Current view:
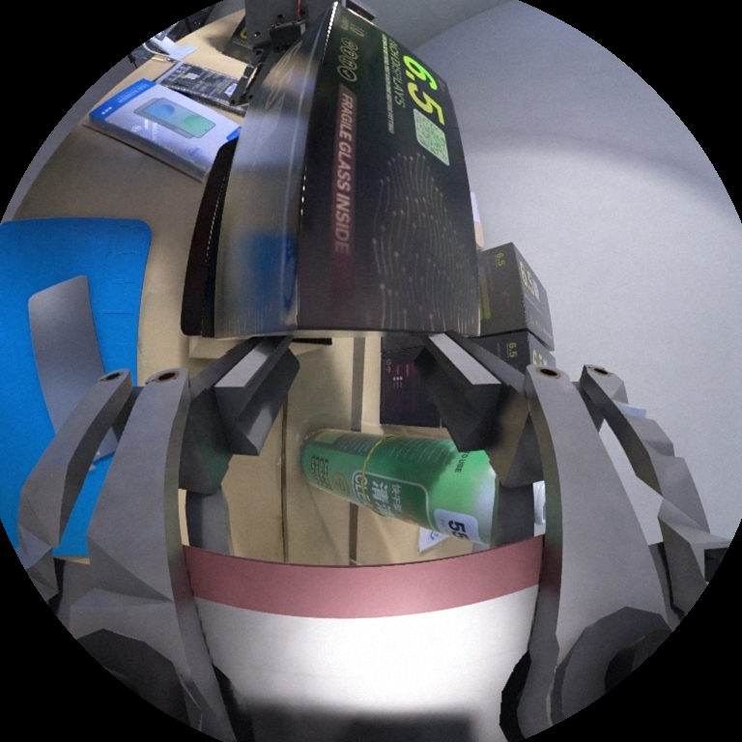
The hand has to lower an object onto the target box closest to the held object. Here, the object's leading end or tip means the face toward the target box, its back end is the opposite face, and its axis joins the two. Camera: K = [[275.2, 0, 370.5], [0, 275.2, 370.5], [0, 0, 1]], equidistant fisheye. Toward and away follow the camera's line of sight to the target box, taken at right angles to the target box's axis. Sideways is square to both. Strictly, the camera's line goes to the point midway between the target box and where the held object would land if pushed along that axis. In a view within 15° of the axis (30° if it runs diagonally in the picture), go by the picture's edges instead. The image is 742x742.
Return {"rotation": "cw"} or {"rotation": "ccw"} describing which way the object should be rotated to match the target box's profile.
{"rotation": "cw"}

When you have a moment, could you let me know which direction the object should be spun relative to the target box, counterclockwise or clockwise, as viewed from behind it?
Clockwise

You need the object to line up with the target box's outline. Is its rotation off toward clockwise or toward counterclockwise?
It's off toward counterclockwise.

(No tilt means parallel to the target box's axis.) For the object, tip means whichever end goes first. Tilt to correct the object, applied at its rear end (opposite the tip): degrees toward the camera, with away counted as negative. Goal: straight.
-7°

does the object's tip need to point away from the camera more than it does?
no

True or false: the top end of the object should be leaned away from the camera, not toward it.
True
